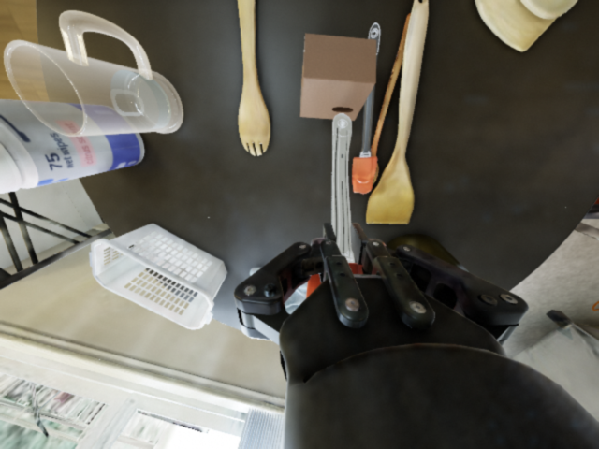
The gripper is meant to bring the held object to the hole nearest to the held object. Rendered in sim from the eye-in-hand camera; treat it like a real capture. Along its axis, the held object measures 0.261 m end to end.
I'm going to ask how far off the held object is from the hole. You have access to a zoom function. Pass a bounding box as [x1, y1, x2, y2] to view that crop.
[280, 100, 380, 200]
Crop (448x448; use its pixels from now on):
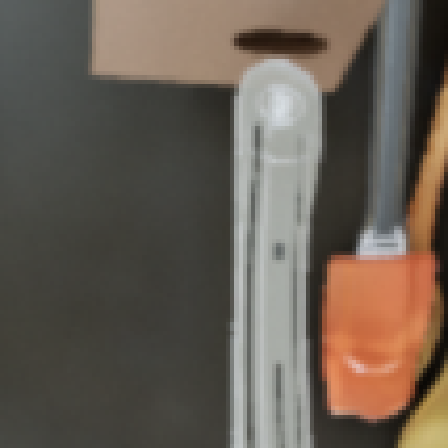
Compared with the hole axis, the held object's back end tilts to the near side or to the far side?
Near side
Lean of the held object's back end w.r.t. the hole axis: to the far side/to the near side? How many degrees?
14 degrees to the near side
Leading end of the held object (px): [278, 65]
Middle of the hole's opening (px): [281, 43]
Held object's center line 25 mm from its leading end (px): [277, 139]
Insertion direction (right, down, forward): [0.04, -1.00, 0.06]
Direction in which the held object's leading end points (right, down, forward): [0.08, -0.95, 0.30]
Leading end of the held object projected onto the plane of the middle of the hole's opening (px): [278, 45]
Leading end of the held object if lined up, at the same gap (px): [280, 63]
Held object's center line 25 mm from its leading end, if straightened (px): [276, 155]
